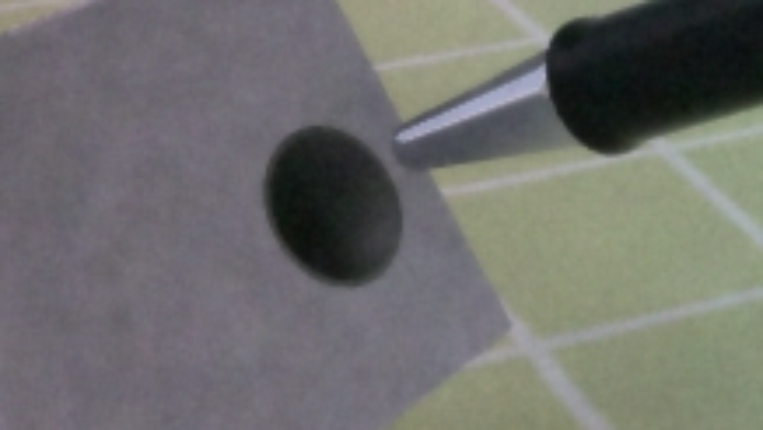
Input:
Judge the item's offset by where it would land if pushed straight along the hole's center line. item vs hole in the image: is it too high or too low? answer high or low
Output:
high
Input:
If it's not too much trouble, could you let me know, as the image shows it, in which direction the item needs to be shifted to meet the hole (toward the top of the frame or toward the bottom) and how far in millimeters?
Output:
Toward the bottom of the frame, 2 mm
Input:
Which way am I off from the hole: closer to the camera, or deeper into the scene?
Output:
Closer to the camera.
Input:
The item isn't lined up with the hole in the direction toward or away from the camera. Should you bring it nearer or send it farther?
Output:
Farther
